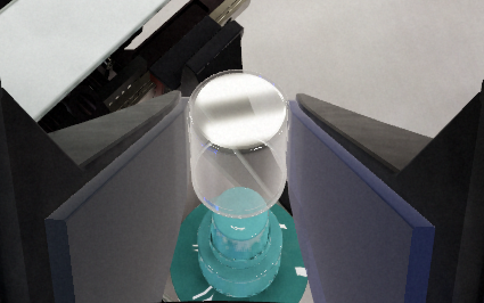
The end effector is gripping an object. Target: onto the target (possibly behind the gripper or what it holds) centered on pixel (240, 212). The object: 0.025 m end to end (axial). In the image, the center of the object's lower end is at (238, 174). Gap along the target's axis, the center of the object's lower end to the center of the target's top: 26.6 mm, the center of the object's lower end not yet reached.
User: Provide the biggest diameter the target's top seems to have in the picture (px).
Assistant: 56 px
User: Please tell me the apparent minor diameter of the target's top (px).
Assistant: 54 px
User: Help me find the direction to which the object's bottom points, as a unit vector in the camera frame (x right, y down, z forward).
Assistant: [0.03, 0.61, 0.79]
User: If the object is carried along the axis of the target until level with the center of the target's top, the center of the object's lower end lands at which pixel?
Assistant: (239, 212)
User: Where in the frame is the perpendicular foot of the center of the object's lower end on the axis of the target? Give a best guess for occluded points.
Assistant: (239, 174)
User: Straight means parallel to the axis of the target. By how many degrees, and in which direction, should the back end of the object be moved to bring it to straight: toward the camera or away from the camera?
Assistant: 7°, toward the camera
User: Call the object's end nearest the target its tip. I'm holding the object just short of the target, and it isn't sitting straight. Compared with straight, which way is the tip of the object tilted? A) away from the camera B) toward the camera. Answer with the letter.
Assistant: B
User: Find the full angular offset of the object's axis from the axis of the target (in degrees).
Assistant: 7°
